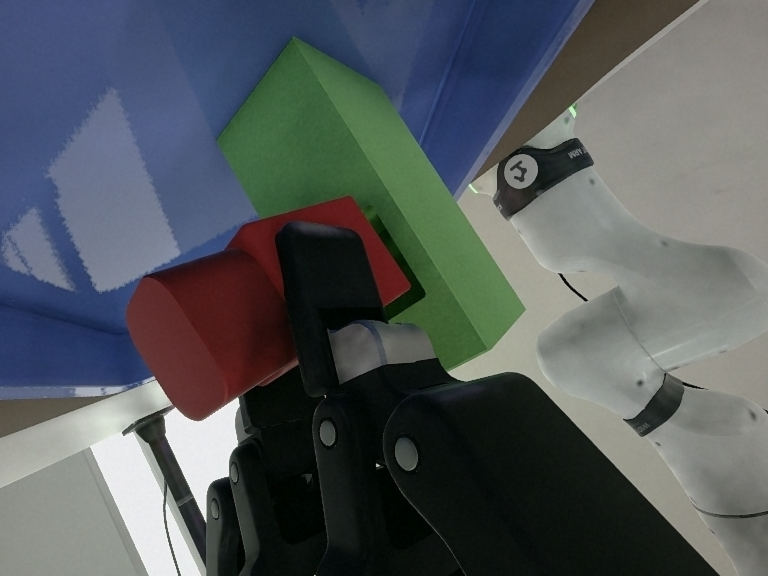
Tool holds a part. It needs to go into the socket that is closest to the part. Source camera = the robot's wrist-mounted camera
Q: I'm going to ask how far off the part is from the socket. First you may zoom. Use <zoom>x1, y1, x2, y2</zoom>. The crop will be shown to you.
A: <zoom>40, 60, 430, 450</zoom>
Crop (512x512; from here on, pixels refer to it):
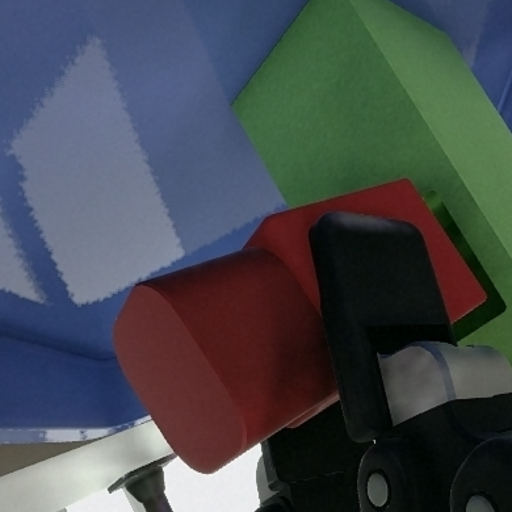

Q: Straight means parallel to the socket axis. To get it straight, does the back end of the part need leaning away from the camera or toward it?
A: Toward the camera

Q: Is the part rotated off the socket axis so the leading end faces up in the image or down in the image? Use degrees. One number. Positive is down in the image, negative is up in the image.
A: -10

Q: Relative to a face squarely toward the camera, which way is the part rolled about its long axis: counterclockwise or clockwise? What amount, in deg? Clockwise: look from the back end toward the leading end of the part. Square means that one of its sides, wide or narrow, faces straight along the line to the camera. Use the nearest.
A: counterclockwise, 10°

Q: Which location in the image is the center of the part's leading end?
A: (406, 271)

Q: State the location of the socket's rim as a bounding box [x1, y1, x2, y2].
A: [346, 187, 508, 373]

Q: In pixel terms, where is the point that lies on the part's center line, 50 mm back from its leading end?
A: (214, 365)

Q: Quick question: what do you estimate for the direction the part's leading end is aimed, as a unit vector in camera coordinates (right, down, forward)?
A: [0.55, -0.34, 0.76]

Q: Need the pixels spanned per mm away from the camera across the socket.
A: 3.5

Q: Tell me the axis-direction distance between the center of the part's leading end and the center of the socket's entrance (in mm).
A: 6 mm

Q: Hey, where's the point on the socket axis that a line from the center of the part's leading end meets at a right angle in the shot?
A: (408, 287)

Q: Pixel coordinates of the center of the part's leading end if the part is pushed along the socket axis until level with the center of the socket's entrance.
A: (419, 268)
